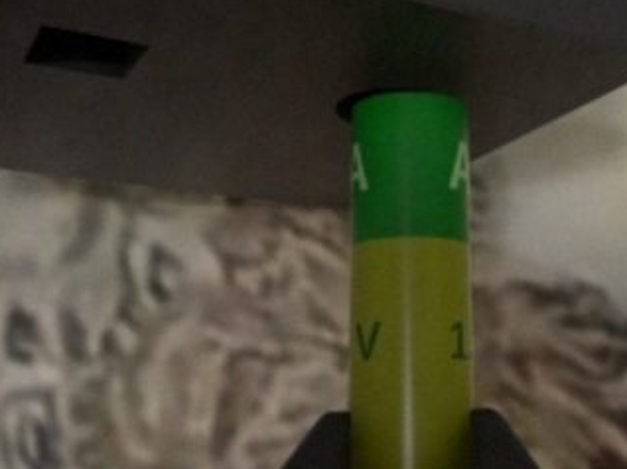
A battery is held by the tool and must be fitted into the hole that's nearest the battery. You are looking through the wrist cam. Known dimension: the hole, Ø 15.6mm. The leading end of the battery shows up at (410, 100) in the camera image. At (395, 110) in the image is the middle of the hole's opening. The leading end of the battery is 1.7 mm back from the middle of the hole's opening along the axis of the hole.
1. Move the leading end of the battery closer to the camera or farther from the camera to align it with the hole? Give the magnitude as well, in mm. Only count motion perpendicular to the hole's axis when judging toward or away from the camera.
8 mm farther
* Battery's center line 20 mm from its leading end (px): (410, 263)
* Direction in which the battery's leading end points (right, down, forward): [-0.02, -0.95, 0.31]
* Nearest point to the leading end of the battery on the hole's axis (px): (395, 122)
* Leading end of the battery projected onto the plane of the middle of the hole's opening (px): (410, 87)
